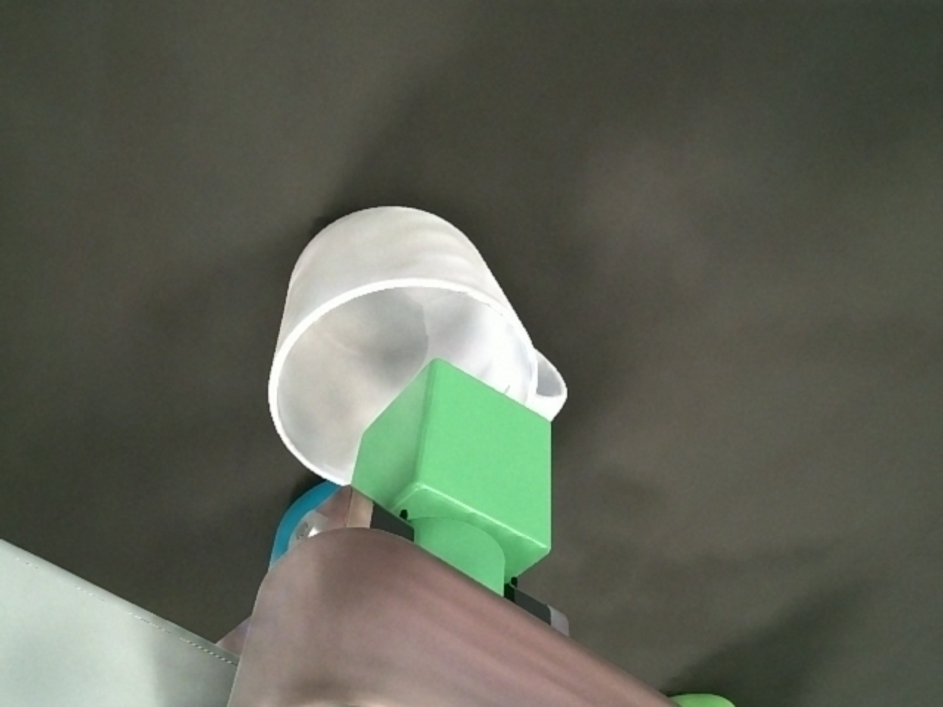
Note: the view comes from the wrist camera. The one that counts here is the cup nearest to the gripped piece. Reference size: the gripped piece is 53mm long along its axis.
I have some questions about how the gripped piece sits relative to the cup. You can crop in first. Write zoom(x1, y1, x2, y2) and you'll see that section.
zoom(130, 40, 680, 590)
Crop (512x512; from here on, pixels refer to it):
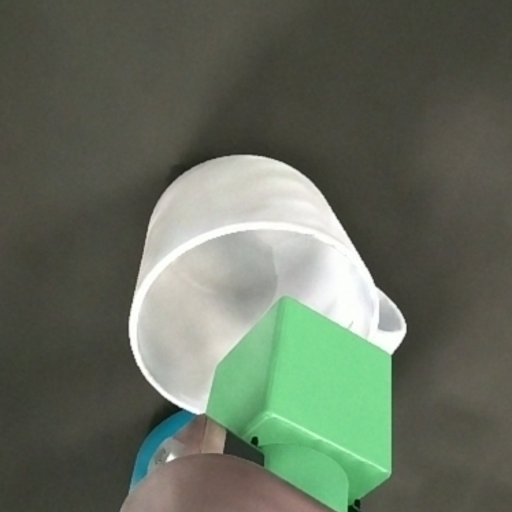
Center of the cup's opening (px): x=257, y=329
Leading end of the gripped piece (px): x=302, y=359
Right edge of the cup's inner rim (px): x=372, y=305
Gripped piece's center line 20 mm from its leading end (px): x=294, y=424
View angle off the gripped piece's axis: 46 degrees
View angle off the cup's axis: 37 degrees
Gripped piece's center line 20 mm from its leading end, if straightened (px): x=316, y=417
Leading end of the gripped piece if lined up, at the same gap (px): x=263, y=363
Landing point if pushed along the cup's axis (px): x=294, y=326
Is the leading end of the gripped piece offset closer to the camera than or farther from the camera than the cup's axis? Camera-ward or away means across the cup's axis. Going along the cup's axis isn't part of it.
Farther
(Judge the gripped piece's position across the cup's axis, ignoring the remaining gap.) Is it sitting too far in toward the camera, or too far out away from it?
Too far out away from it
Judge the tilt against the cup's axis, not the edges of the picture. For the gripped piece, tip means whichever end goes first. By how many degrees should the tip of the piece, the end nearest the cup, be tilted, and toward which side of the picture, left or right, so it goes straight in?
14° to the left
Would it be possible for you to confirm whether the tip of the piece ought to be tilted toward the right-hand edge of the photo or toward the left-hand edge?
It ought to be tilted toward the left-hand edge.
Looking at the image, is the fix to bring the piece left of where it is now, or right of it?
The fix is to bring it left.
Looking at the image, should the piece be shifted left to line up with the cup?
Yes
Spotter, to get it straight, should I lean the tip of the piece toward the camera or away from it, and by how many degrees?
Away from the camera, 5°
